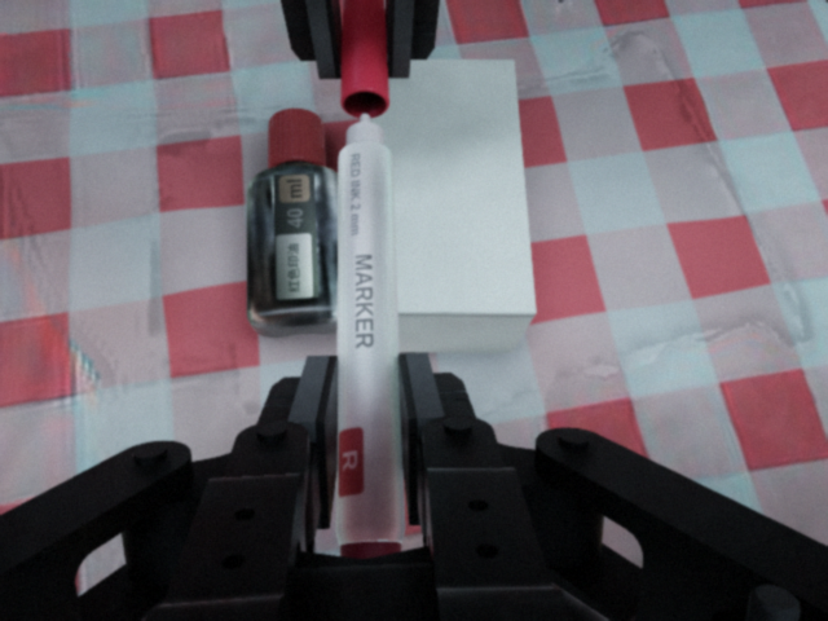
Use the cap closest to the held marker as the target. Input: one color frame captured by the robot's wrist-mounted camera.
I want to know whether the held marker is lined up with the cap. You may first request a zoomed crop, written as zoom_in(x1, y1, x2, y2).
zoom_in(250, 30, 440, 220)
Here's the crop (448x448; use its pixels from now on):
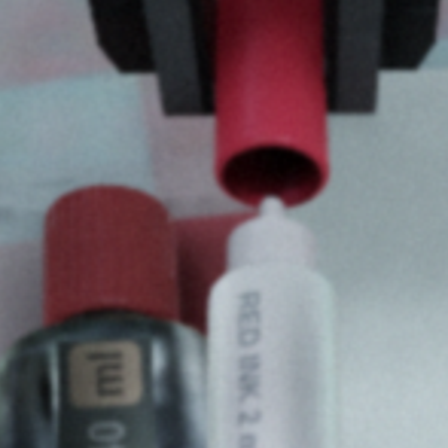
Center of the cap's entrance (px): [272, 177]
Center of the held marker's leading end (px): [271, 199]
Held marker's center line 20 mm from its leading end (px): [273, 339]
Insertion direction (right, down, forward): [-0.03, -0.94, 0.33]
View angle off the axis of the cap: 53.7°
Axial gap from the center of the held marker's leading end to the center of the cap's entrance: 4.6 mm
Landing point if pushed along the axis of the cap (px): [271, 166]
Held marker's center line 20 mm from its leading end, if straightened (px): [273, 347]
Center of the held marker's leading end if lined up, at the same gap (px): [272, 210]
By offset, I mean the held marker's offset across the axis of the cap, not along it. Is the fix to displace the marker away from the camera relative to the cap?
Yes
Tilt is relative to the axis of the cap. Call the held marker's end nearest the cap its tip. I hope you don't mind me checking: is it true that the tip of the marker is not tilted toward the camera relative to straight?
Yes
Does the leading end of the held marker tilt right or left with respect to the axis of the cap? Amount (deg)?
0.0°
